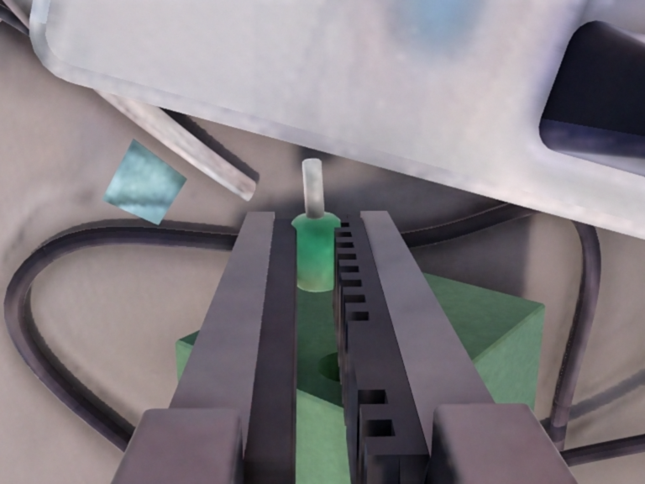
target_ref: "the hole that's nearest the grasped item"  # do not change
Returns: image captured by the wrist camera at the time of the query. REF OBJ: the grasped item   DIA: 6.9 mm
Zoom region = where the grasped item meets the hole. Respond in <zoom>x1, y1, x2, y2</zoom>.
<zoom>150, 110, 470, 430</zoom>
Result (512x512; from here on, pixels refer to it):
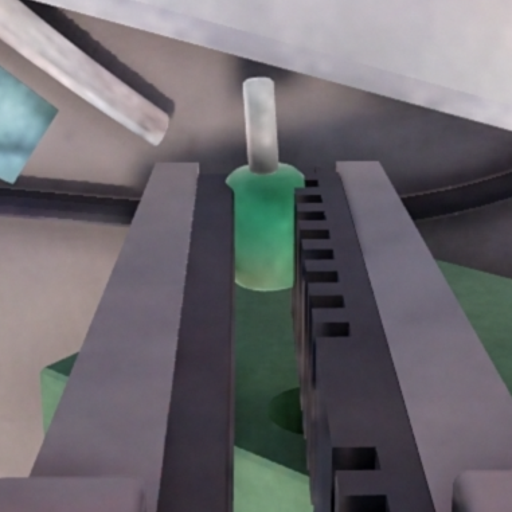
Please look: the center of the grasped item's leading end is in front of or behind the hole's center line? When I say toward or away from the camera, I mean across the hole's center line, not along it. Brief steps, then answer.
Leading end at (271, 277), hole at (319, 409)
Gap along the axis ≈ 9.9 mm
Pushed straight in, it lands at (270, 385)
Its miss has a component of 23.6 px away from the viewer
Scale that way ≈ 5.63 px/mm
Offset = 23.6 / 5.63 = 4.2 mm
So: Behind
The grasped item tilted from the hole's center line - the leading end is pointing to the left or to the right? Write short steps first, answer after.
Leading end at (271, 277)
10 mm back along its center line: (263, 161)
If it were straight, that would be at (271, 160)
The difference has a component of 8.0 px to the left
At about 12.53 px/mm, that's 8.0 / 12.53 = 0.6 mm
Its back end leans asin(0.6 / 10) = 3° that way, so its leading end points to the right
So: Right
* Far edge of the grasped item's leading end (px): (272, 262)
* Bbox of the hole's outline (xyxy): [267, 385, 372, 436]
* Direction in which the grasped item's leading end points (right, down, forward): [0.06, 0.95, 0.32]
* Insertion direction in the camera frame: [0.00, 0.95, 0.32]
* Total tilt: 4°
